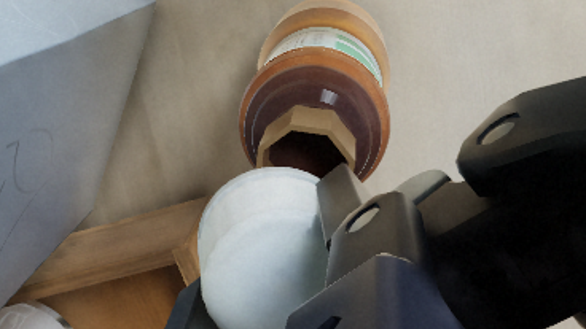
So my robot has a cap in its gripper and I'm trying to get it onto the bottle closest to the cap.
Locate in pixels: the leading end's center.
(274, 237)
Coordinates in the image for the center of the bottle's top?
(304, 173)
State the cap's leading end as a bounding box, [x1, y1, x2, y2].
[197, 165, 349, 304]
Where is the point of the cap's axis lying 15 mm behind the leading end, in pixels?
(281, 275)
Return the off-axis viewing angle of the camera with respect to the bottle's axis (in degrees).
22°
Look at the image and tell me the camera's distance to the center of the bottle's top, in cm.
15.5 cm
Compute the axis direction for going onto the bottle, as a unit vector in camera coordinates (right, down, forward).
[0.08, -0.35, 0.93]
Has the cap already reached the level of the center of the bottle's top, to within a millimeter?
no
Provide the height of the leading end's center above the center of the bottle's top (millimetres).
29 mm
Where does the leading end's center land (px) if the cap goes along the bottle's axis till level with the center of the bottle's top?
(289, 182)
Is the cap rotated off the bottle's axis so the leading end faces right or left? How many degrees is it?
left, 11°
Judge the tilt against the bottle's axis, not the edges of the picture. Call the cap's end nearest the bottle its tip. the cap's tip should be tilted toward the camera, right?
yes
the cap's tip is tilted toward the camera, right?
no
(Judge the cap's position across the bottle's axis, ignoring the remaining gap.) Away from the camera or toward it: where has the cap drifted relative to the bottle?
Away from it
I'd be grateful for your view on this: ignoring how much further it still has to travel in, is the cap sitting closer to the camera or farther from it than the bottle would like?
farther
